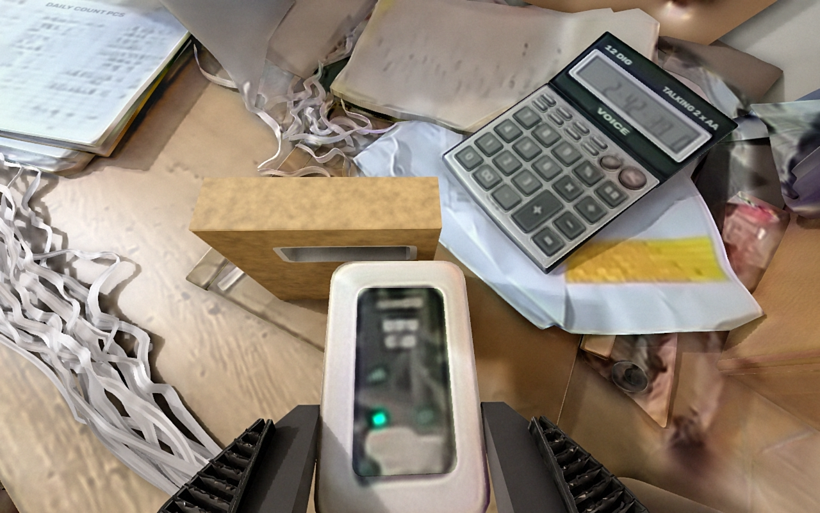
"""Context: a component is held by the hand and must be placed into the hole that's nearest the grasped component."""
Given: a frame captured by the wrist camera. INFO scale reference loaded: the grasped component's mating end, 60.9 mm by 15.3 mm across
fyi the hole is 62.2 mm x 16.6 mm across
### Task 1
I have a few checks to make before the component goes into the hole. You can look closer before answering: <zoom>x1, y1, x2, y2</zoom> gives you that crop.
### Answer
<zoom>260, 143, 630, 513</zoom>
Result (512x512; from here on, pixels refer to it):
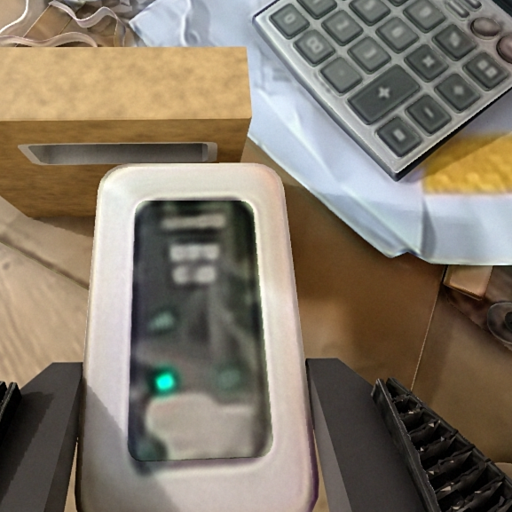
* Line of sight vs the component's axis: 68.9°
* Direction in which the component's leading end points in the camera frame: [-0.03, -0.92, 0.38]
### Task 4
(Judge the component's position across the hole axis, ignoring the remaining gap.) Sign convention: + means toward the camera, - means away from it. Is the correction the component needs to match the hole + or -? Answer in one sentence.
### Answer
The correction is -.
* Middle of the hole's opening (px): (122, 153)
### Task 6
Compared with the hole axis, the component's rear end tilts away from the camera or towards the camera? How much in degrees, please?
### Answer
Away, 1.6°
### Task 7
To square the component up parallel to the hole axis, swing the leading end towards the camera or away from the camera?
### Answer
Away
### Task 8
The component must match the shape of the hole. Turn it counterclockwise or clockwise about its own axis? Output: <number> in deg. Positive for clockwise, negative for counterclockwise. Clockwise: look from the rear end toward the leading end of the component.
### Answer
-0.1
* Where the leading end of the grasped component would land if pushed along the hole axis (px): (190, 148)
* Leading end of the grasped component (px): (191, 167)
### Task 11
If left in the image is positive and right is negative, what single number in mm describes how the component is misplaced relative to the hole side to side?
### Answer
-24 mm
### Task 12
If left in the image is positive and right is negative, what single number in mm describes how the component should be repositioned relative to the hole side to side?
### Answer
+24 mm
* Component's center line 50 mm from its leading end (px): (193, 323)
